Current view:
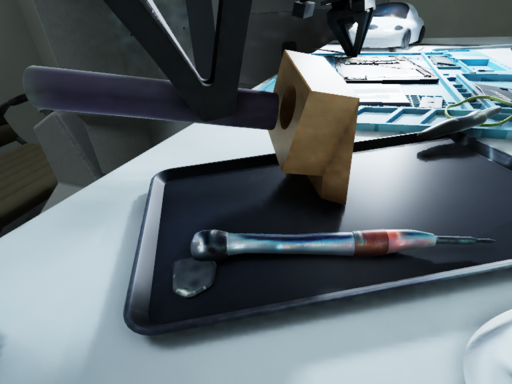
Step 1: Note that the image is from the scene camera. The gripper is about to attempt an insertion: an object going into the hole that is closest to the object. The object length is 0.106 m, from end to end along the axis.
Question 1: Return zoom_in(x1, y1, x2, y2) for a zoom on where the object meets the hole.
zoom_in(130, 0, 350, 220)
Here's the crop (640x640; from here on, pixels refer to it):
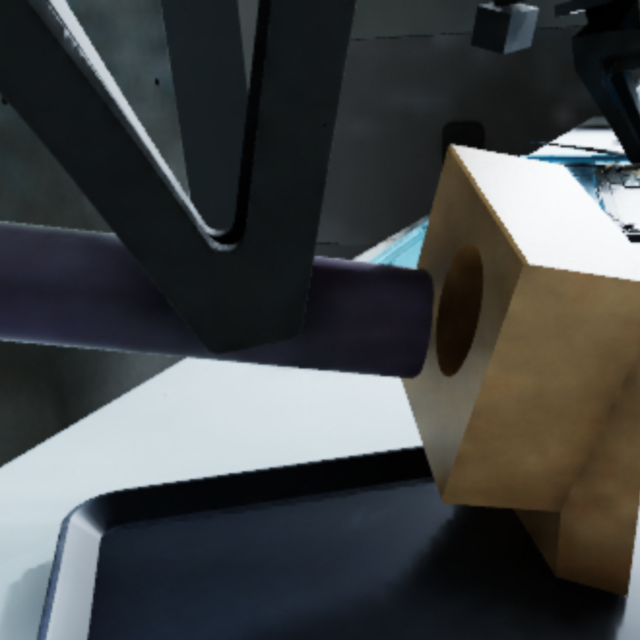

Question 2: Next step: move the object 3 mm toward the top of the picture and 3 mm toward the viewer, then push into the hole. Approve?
Not yet. Tilt the object's tail end 7 degrees toward the viewer, pivoting on its leading end. Then make that move, and push it straight in.

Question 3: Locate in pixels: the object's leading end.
(423,325)

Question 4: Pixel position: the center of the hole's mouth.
(458,312)

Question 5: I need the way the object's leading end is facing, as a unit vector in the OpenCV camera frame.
[0.99, 0.06, 0.13]

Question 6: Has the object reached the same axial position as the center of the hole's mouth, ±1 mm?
No

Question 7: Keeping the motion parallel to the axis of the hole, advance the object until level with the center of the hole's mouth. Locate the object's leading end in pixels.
(449,329)
